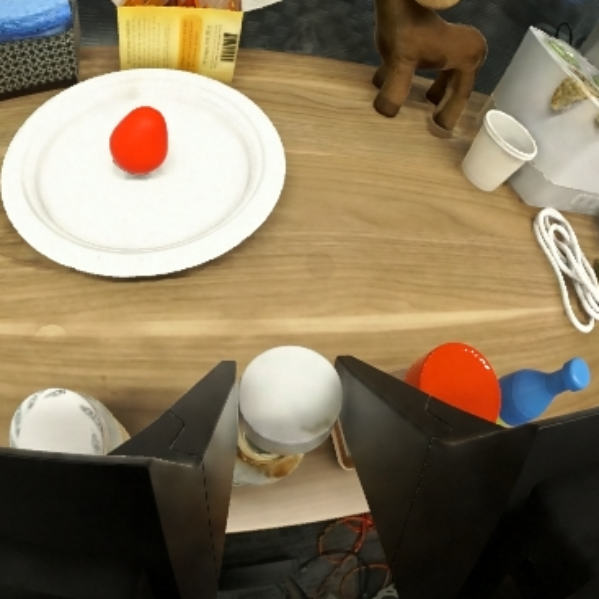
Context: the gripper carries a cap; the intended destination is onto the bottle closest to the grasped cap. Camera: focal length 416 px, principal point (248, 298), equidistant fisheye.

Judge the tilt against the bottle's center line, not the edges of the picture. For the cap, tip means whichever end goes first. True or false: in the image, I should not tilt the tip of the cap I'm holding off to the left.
False
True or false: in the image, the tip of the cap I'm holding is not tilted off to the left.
True
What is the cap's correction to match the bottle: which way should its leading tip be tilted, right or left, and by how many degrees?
Left, 10 degrees
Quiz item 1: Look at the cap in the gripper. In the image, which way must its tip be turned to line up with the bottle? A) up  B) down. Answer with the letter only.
A
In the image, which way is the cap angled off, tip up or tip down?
Tip down
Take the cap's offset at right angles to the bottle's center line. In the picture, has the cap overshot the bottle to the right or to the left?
It has overshot to the left.
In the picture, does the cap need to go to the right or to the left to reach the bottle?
It needs to go to the right.
